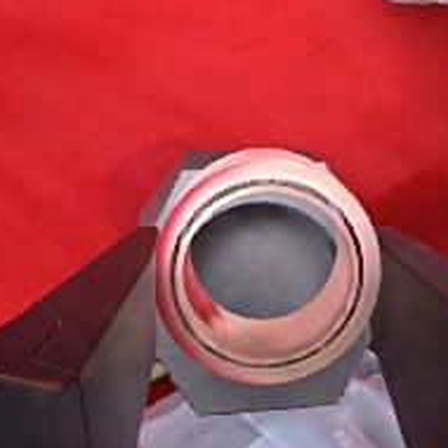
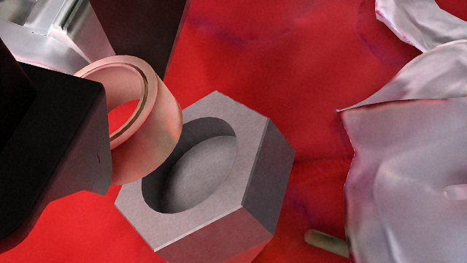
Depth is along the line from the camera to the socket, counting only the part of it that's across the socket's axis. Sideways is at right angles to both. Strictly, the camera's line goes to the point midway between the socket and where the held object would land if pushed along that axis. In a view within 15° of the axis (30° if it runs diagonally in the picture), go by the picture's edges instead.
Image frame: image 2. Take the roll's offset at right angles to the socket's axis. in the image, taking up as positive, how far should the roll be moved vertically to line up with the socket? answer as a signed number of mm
+5.8 mm

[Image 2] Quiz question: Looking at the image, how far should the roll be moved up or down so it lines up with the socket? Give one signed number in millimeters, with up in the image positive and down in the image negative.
+5.8 mm

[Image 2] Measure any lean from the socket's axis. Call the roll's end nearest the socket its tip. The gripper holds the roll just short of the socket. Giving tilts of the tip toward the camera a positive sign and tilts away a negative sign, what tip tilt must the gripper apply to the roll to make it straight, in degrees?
+13°

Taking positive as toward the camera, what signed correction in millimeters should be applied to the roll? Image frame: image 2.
+7.5 mm

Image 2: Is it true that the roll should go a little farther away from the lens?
No

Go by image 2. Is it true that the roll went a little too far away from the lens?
Yes
